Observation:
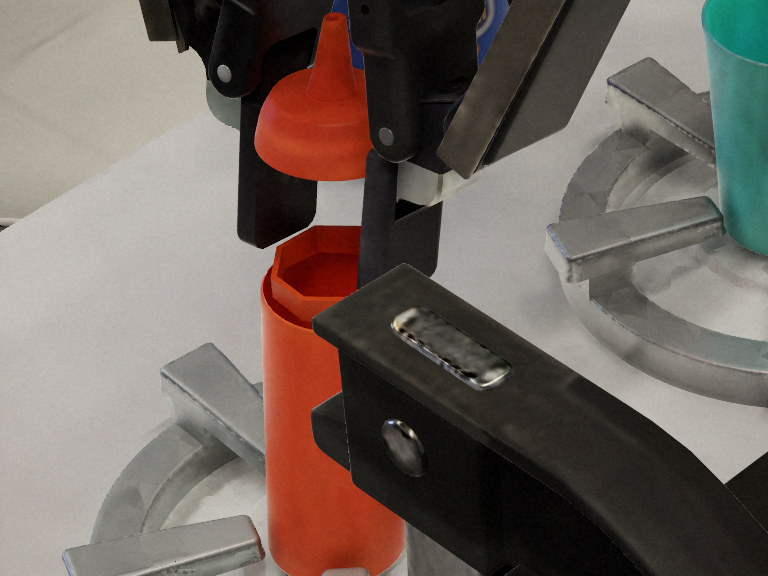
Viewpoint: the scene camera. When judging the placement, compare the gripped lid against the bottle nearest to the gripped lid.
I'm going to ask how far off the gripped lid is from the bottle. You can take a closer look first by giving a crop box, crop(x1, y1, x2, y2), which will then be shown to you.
crop(80, 0, 480, 400)
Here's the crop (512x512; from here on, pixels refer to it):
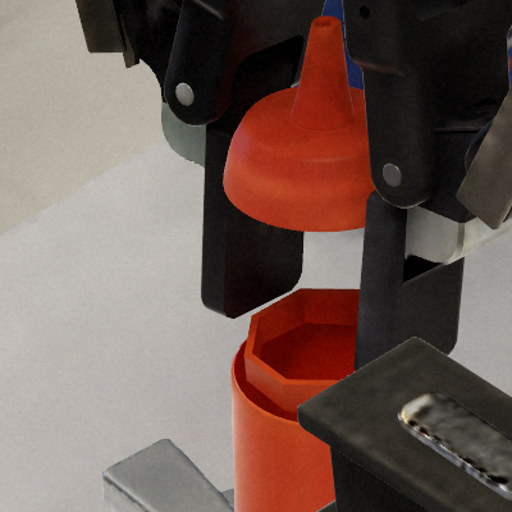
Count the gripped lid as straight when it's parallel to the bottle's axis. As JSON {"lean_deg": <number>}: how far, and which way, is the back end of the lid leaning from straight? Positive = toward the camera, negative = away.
{"lean_deg": -7}
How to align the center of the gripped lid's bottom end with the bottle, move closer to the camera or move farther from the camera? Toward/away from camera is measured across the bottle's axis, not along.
Closer
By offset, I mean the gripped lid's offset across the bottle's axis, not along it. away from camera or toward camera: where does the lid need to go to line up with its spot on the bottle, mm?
toward camera, 5.8 mm
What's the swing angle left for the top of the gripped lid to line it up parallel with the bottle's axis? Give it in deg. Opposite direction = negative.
3
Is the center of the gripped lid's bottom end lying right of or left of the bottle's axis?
Right
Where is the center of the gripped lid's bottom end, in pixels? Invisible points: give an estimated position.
(322, 183)
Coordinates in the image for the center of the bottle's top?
(322, 336)
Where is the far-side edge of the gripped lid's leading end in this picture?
(317, 135)
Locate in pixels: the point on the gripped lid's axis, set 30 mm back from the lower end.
(317, 33)
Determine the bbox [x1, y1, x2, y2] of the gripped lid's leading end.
[223, 134, 422, 234]
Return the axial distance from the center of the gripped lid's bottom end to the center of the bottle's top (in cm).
3.01 cm
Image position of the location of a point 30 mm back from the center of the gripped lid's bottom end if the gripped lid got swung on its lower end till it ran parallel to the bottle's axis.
(309, 45)
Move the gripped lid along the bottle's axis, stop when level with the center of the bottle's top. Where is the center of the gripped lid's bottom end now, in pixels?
(335, 315)
